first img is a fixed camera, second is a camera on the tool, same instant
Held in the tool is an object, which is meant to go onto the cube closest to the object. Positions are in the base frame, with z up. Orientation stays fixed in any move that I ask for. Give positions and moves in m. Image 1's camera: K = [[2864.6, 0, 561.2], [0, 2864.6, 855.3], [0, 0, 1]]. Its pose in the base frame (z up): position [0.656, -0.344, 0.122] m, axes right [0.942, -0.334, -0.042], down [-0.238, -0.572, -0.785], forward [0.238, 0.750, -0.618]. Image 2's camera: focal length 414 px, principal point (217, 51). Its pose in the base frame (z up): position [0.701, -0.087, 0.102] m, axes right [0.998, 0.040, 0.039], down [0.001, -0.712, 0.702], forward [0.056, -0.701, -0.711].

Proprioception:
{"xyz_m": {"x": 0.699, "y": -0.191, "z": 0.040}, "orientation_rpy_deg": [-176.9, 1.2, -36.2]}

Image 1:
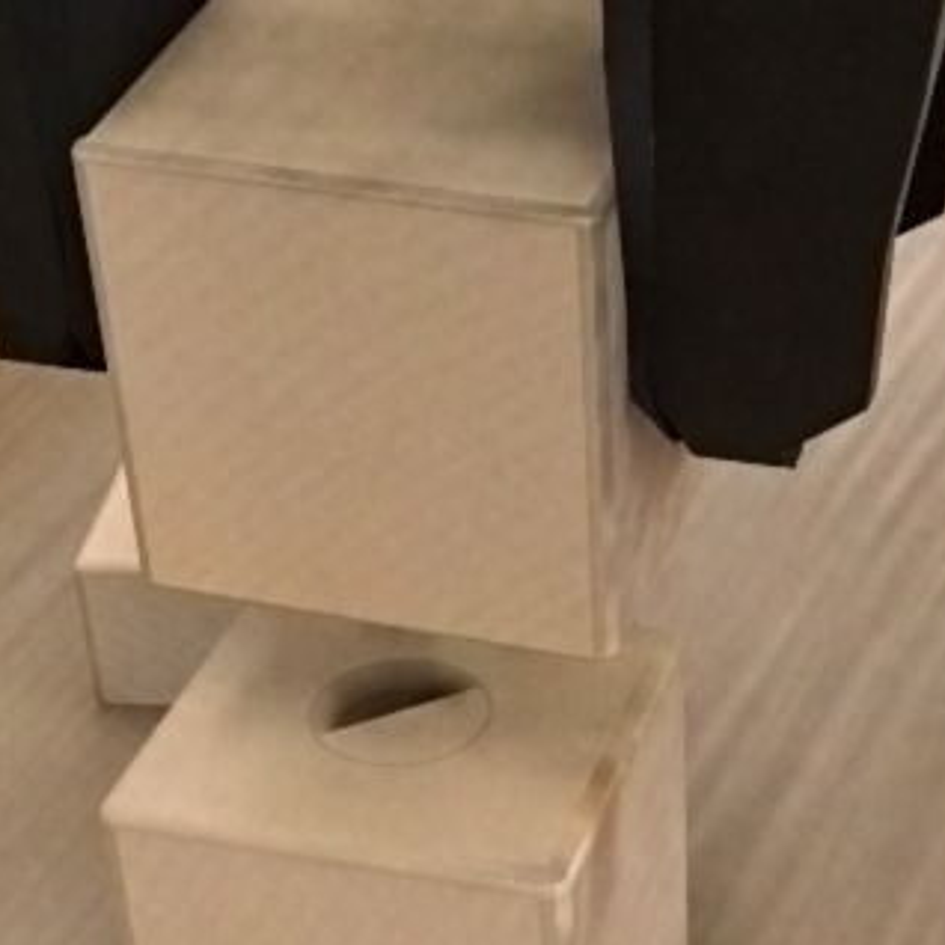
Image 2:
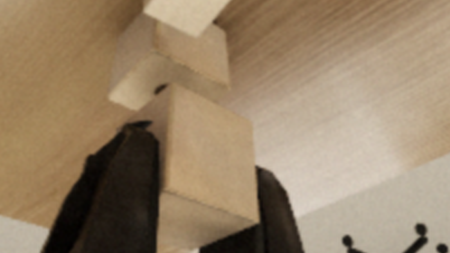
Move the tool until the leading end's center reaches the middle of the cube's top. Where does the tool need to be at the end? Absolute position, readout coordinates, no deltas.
{"x": 0.693, "y": -0.194, "z": 0.026}
